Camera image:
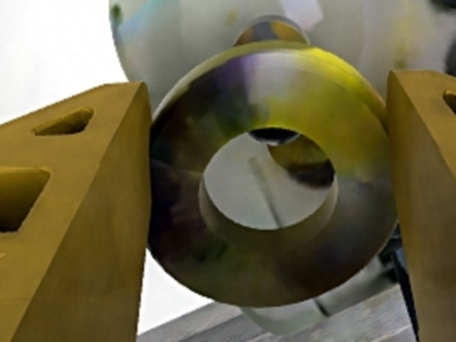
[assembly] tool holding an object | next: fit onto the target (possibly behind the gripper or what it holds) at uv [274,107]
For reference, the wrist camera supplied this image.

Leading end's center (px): [266, 167]
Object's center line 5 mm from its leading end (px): [266, 189]
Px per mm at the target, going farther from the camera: 6.8

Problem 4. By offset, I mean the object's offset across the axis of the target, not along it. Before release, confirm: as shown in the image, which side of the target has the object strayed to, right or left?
Left

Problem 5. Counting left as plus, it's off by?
1 mm

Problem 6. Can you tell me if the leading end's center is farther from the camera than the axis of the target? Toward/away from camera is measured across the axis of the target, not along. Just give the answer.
Yes

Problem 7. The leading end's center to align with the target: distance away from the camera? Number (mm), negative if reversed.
-5

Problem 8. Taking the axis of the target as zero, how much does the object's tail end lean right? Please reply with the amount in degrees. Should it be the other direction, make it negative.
1

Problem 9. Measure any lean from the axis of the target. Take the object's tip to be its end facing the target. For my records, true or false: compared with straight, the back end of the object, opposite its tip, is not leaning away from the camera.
False

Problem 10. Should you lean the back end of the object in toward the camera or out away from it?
toward
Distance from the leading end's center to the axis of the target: 5 mm
